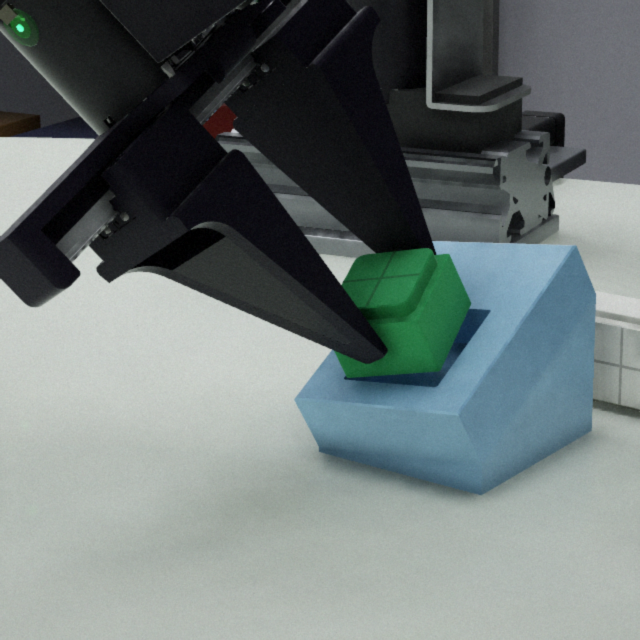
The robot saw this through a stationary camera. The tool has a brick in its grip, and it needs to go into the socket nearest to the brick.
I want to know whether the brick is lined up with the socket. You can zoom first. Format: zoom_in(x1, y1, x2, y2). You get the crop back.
zoom_in(280, 200, 540, 460)
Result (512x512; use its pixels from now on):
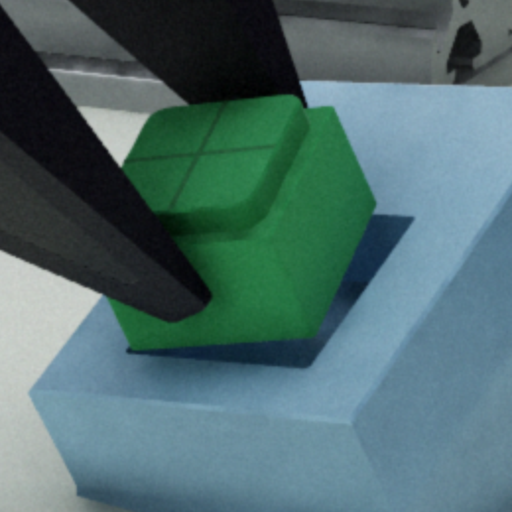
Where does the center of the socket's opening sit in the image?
(270, 284)
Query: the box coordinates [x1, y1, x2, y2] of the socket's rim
[123, 206, 416, 369]
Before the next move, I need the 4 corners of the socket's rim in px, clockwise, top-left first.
(234, 206), (416, 216), (308, 369), (123, 353)
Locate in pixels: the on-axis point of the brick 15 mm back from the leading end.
(219, 200)
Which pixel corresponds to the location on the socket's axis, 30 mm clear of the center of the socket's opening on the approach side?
(197, 132)
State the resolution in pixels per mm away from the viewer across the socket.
3.6
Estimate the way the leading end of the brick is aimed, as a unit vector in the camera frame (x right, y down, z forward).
[0.38, 0.76, 0.52]
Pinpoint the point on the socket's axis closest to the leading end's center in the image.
(265, 275)
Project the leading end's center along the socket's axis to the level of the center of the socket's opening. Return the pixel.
(259, 286)
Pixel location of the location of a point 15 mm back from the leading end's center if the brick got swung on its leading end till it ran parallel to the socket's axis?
(219, 200)
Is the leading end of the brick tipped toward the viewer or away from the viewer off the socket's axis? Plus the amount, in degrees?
0°
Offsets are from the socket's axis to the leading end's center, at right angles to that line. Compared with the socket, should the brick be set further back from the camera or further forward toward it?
Further forward
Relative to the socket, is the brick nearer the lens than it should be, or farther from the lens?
Farther
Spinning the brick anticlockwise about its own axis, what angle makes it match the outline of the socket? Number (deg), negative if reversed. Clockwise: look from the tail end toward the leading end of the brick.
-11
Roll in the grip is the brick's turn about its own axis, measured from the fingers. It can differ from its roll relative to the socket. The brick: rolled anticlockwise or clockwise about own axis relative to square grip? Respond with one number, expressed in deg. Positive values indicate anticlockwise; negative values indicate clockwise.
13
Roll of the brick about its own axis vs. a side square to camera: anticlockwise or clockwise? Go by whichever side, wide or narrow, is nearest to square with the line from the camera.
Clockwise
